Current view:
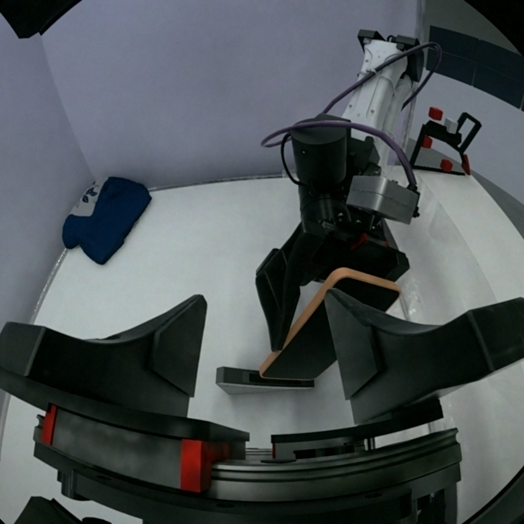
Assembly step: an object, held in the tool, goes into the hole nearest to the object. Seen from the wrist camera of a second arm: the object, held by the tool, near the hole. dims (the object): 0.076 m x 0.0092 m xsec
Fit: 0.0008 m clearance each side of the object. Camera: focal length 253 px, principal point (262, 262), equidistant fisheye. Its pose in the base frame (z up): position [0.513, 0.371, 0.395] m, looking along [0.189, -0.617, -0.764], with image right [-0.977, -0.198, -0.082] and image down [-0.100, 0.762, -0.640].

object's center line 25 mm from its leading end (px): (297, 366)
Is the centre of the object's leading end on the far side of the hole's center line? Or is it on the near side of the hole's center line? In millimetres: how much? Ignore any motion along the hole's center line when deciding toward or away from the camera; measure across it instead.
near side, 1.9 mm
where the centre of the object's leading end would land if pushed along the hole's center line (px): (275, 378)
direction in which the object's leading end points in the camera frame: [-0.38, 0.75, 0.54]
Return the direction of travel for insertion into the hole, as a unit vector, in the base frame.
[0.58, 0.00, -0.81]
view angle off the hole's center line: 34 degrees
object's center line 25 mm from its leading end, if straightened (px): (300, 373)
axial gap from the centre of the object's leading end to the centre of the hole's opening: 24.9 mm
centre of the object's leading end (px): (287, 376)
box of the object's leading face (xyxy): [260, 371, 311, 380]
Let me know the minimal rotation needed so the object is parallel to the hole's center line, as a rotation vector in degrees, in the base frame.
[-15, -11, -11]
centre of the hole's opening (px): (276, 379)
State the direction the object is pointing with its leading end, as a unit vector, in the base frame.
[0.40, 0.31, -0.86]
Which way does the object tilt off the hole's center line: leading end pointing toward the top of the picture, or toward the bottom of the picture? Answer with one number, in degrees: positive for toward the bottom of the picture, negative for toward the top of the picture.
21
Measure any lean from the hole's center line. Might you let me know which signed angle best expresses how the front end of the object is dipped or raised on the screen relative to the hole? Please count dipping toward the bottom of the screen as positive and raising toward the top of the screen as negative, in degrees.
+21°
